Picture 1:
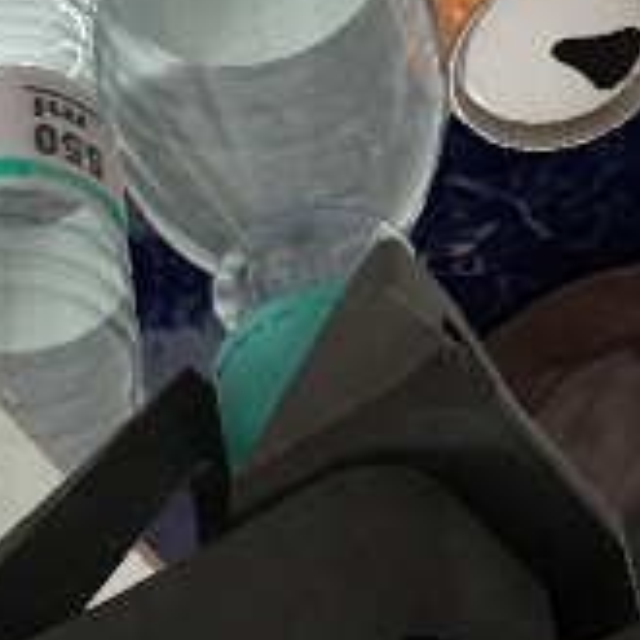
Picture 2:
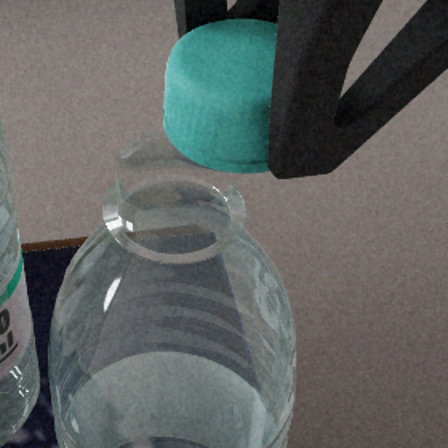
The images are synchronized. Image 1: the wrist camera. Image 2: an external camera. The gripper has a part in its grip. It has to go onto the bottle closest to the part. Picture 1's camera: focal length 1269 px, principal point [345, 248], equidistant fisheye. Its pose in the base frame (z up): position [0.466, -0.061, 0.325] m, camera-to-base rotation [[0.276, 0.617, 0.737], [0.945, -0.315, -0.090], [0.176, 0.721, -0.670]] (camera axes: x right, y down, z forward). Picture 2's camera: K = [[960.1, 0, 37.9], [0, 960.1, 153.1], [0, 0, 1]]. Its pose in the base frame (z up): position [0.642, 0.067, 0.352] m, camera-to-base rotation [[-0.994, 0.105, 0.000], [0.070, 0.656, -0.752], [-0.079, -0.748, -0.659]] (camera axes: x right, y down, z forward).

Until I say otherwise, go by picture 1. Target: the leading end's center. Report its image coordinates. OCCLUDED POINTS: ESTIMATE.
[329, 360]
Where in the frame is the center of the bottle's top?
[316, 288]
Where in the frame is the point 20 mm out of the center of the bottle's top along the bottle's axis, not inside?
[339, 391]
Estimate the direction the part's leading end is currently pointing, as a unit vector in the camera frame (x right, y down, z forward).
[-0.18, -0.71, 0.68]
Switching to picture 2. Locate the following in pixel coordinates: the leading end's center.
[239, 122]
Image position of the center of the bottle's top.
[173, 206]
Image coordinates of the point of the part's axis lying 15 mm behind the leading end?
[245, 64]
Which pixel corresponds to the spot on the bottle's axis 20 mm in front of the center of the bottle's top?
[174, 139]
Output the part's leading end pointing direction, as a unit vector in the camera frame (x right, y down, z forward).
[0.07, 0.74, 0.67]
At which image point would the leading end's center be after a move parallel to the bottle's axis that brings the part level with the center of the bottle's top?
[233, 206]
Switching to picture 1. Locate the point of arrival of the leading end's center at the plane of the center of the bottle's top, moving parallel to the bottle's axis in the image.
[301, 231]
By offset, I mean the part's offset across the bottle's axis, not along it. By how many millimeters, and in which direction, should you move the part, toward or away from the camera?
13.2 mm away from the camera
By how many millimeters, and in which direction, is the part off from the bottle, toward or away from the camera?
13.2 mm toward the camera
